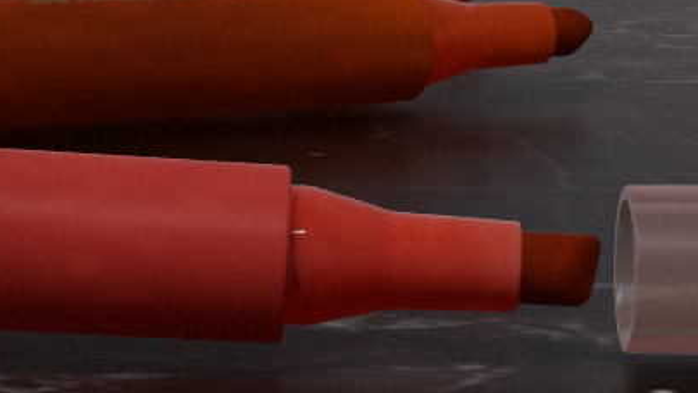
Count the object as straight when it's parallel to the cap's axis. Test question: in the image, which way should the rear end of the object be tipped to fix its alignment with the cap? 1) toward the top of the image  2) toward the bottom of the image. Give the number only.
2

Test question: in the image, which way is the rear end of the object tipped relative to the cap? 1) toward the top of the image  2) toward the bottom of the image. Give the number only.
1

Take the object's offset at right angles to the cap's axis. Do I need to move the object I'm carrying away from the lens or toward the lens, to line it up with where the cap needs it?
I need to move it away from the lens.

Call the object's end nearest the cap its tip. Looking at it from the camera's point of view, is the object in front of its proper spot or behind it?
front

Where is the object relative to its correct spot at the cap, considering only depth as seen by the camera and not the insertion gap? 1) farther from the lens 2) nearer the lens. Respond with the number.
2
